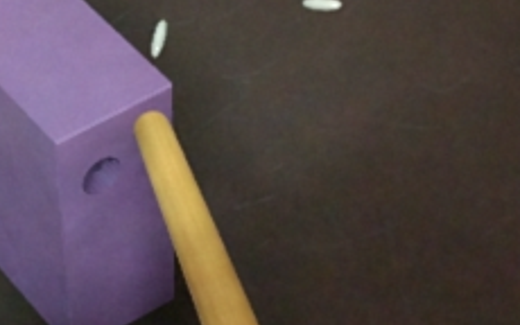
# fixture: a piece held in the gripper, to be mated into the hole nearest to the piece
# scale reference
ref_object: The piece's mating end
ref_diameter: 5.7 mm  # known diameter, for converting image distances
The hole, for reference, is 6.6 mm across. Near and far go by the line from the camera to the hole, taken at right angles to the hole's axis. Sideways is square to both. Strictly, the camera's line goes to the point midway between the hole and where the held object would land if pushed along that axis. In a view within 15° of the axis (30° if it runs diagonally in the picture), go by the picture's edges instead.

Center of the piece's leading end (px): (149, 123)
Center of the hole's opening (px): (101, 175)
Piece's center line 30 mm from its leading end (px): (202, 255)
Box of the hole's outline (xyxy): [82, 156, 121, 194]
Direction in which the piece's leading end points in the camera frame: [-0.14, -0.64, 0.76]
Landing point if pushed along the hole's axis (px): (144, 118)
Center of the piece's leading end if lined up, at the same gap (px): (106, 180)
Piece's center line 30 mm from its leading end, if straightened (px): (283, 252)

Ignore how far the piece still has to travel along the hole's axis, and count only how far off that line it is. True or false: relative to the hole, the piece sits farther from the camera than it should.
False

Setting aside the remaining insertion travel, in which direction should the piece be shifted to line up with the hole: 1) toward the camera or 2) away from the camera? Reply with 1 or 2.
2

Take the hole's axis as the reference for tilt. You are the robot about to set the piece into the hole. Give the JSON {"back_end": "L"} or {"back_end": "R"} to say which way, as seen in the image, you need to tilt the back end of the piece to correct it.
{"back_end": "R"}

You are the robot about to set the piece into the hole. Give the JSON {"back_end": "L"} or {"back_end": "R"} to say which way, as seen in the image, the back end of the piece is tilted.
{"back_end": "L"}

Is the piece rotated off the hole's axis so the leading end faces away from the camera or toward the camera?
Away

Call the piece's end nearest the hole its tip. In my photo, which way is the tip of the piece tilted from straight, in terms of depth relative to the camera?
Away from the camera
